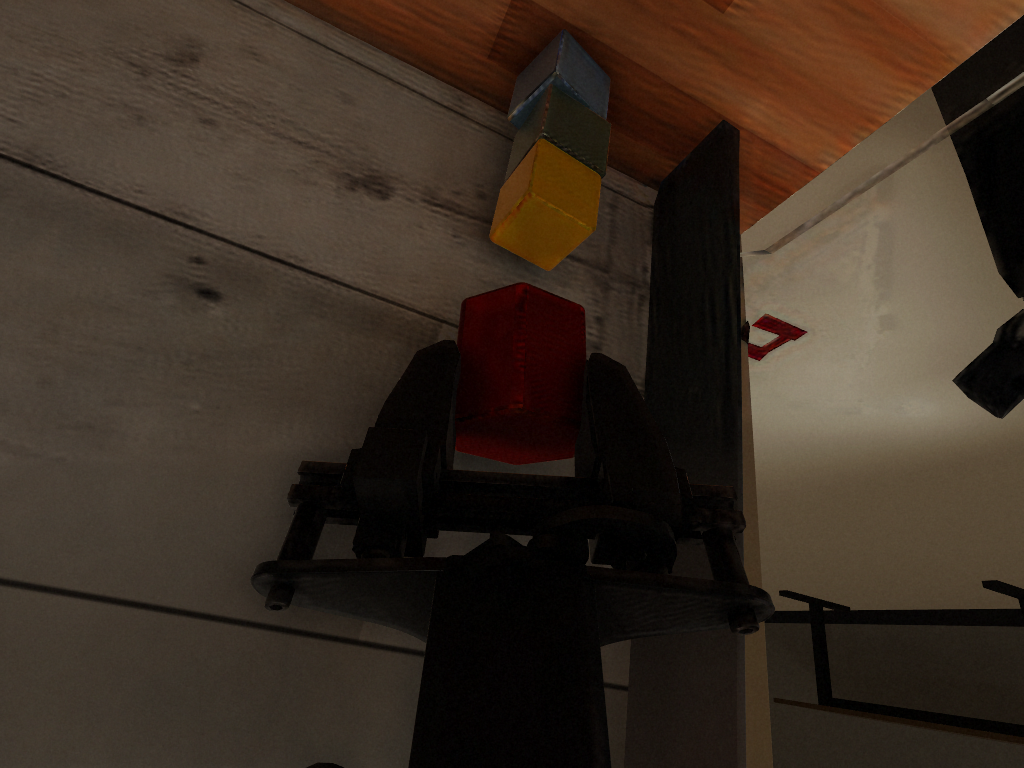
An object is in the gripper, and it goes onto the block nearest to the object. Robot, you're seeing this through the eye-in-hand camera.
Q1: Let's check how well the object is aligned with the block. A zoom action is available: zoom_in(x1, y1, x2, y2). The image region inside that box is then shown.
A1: zoom_in(340, 40, 810, 510)
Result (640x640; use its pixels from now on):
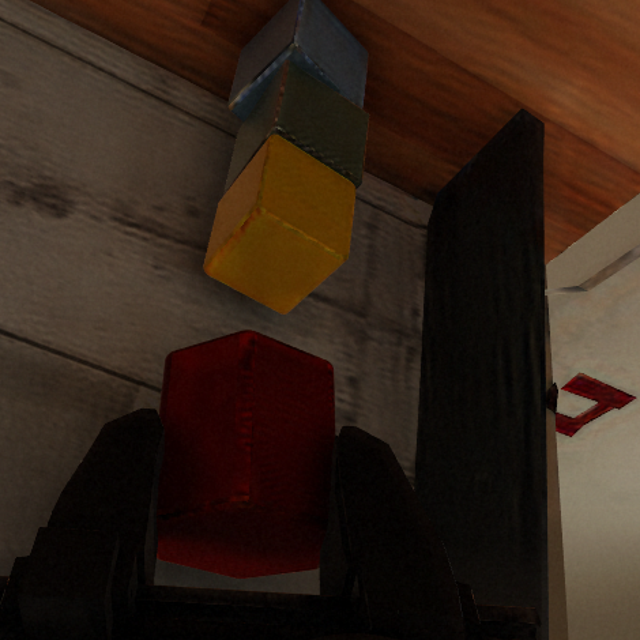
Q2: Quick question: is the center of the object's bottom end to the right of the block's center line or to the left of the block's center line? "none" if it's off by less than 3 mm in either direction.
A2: none
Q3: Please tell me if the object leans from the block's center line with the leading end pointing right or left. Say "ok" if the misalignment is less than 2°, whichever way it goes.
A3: left
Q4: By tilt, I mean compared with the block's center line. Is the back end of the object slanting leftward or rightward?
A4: It slants rightward.
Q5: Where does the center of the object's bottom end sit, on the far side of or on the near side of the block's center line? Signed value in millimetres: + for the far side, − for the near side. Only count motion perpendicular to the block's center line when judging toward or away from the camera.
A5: -5.0
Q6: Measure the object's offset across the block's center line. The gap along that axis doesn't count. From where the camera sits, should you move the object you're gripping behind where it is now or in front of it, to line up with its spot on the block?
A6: Behind
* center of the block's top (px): [272, 267]
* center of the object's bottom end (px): [247, 384]
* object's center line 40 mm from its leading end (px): [240, 543]
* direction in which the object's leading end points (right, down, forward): [0.04, -0.88, 0.47]
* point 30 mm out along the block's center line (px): [256, 357]
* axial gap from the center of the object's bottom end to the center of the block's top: 41.7 mm
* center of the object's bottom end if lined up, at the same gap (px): [249, 397]
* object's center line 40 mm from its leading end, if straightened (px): [219, 541]
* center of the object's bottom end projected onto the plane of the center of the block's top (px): [271, 253]
